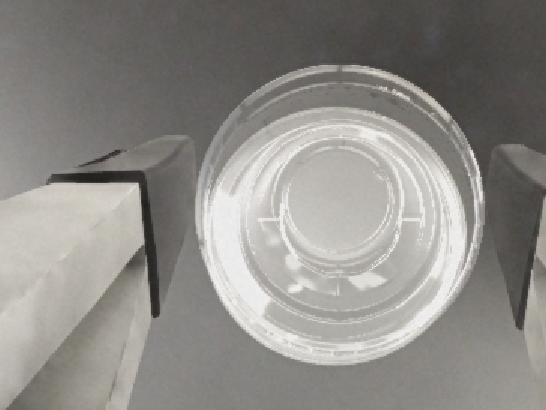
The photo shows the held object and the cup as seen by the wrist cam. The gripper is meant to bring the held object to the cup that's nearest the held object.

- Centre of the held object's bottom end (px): x=340, y=211
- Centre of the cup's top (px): x=335, y=238
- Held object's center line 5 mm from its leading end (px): x=340, y=217
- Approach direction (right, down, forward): [-0.03, -0.08, 1.00]
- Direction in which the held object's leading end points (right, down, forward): [-0.03, -0.07, 1.00]
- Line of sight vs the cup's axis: 13°
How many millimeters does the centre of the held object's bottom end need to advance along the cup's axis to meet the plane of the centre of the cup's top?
Can't tell exactly when looking along the axis: about 0 to 9 mm. A look from the side would help.
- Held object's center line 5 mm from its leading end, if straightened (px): x=340, y=217
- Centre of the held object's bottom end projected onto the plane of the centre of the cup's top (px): x=340, y=207
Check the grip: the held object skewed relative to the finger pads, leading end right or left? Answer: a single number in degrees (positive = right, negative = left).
0
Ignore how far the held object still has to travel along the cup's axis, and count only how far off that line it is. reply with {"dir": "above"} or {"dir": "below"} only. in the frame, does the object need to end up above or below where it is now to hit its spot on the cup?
{"dir": "below"}
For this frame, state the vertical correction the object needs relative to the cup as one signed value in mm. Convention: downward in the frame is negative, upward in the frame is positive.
-5.2 mm
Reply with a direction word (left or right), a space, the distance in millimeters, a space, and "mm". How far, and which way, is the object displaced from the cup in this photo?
right 0.9 mm
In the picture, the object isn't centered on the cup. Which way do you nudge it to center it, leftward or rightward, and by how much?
Leftward, 0.9 mm
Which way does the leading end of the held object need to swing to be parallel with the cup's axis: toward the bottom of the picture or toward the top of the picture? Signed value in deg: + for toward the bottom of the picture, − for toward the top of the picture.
-1
